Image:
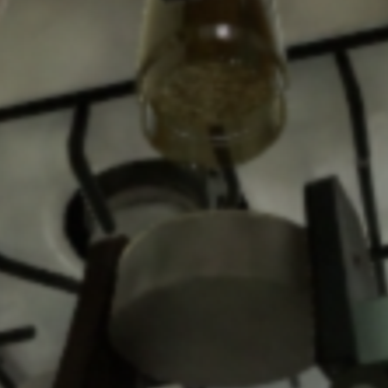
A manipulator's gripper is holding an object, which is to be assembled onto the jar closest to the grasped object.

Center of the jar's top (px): (214, 117)
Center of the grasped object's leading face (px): (228, 273)
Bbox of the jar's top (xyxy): [139, 58, 287, 170]
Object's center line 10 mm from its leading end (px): (226, 321)
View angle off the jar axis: 41°
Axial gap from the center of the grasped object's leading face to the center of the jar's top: 44 mm
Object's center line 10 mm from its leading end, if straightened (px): (230, 318)
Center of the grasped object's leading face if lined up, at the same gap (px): (219, 261)
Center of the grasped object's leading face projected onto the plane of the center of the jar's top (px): (221, 129)

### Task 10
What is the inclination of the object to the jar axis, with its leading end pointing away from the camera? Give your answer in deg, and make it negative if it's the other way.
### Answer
-5

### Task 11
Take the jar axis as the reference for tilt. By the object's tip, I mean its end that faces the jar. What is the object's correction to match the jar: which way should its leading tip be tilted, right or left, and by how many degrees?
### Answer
Left, 5 degrees

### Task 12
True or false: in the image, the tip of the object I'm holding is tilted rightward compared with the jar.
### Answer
True

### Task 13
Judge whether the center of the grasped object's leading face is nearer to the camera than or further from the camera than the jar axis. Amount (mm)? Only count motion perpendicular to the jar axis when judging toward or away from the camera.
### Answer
4 mm further

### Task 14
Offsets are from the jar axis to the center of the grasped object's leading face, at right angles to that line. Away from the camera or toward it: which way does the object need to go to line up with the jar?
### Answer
toward
